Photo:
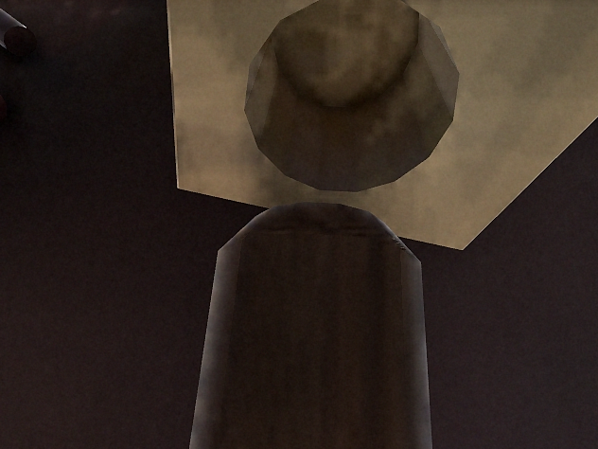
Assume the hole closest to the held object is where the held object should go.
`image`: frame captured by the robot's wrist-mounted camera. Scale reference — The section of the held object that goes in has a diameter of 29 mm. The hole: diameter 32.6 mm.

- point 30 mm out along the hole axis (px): (355, 277)
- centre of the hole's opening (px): (347, 115)
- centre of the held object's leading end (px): (318, 229)
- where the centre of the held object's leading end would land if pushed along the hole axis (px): (321, 170)
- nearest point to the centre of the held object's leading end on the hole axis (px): (350, 174)
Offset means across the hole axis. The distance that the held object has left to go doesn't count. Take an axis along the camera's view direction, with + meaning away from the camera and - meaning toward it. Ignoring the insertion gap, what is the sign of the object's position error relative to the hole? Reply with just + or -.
+
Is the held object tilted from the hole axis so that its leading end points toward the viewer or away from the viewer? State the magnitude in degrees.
21 deg toward
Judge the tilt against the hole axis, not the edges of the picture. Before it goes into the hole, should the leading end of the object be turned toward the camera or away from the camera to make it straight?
away
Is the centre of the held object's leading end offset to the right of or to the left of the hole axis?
left
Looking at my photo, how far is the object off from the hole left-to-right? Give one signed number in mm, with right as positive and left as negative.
-4.4 mm
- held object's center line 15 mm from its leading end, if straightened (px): (314, 321)
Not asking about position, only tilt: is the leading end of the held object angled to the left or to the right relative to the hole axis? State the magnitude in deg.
1 deg right
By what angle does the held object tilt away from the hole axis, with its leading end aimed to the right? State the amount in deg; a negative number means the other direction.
1
